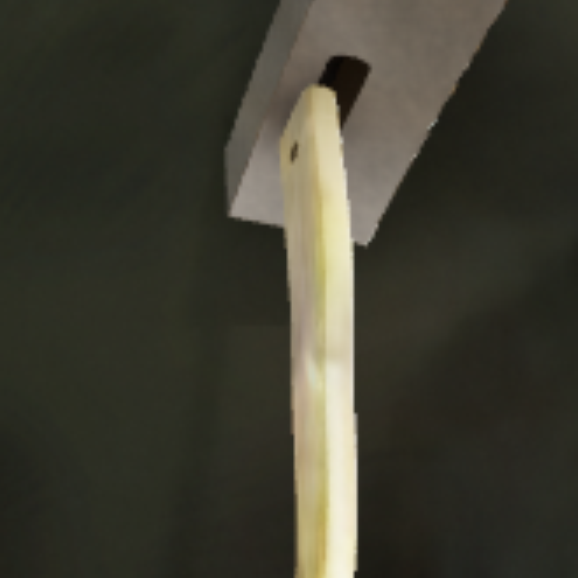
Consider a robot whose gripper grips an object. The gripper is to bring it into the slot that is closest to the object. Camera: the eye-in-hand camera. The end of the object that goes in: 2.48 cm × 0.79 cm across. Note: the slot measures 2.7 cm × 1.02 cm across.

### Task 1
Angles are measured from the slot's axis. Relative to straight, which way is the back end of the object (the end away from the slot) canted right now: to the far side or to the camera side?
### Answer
Far side
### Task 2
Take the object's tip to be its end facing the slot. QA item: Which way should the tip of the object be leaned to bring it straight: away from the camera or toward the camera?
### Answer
The tip should be leaned 9° away from the camera.
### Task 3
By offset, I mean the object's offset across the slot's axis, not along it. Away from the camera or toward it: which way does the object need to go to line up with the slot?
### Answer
toward
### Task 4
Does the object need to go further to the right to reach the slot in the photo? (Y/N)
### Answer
Y
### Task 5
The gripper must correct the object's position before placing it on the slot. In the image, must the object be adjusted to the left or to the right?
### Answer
To the right
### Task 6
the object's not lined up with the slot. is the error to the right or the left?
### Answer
to the left
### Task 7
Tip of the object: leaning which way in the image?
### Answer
Right
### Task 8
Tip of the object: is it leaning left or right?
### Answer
Right.
